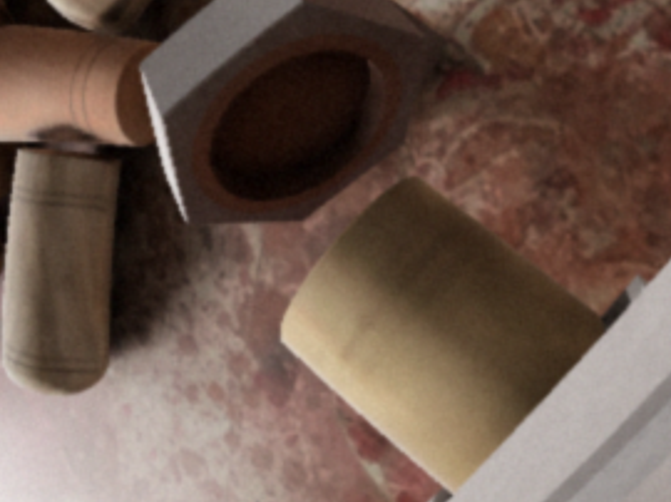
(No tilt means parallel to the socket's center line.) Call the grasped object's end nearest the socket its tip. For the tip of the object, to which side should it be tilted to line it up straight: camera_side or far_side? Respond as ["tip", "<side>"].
["tip", "far_side"]
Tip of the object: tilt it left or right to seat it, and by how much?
Right by 17°
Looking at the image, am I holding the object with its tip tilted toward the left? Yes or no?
Yes
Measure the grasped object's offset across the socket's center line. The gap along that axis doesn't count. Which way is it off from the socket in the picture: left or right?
Left
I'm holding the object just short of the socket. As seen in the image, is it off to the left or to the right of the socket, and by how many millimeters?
To the left, 7 mm
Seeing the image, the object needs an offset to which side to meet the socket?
The right
